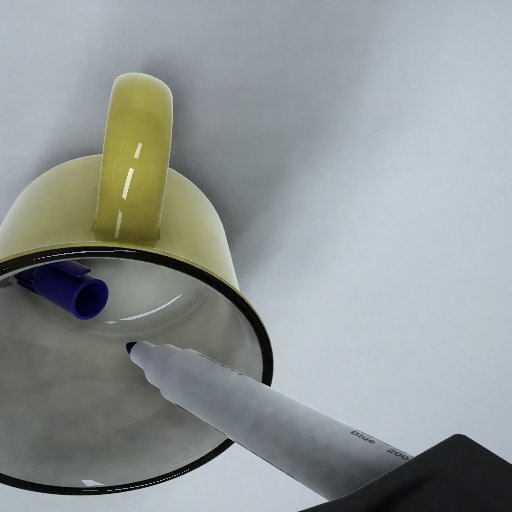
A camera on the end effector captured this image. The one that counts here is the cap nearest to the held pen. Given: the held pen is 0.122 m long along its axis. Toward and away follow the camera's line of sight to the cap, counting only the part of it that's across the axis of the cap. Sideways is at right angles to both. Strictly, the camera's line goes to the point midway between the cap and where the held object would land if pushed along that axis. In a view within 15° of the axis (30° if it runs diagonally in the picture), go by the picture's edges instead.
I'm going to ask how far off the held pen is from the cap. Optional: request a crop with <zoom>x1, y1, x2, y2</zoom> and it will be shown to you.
<zoom>20, 260, 200, 440</zoom>
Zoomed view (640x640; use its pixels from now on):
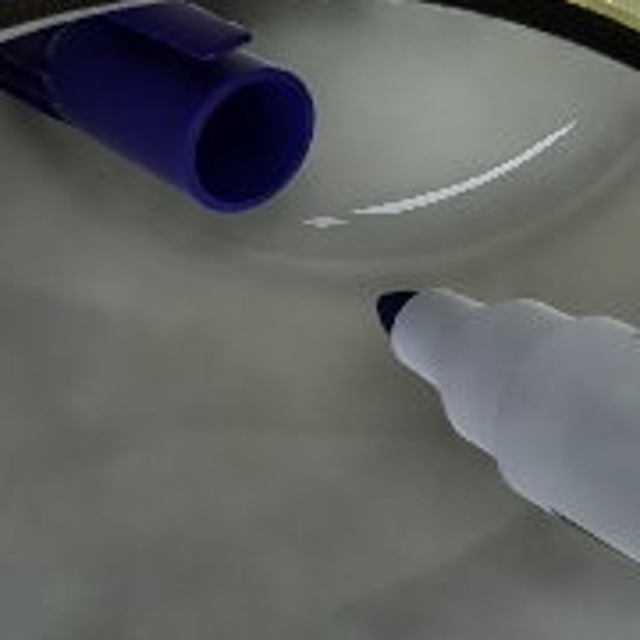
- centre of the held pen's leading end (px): (382, 302)
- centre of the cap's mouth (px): (252, 141)
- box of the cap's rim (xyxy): [194, 80, 307, 202]
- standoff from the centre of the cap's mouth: 25.6 mm
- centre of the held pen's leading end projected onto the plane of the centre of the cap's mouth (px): (211, 203)
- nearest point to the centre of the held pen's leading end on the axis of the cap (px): (425, 233)
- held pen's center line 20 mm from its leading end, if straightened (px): (539, 392)
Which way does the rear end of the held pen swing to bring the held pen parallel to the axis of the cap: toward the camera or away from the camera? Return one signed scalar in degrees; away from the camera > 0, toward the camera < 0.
13
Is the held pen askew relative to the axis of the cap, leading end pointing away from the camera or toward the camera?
away
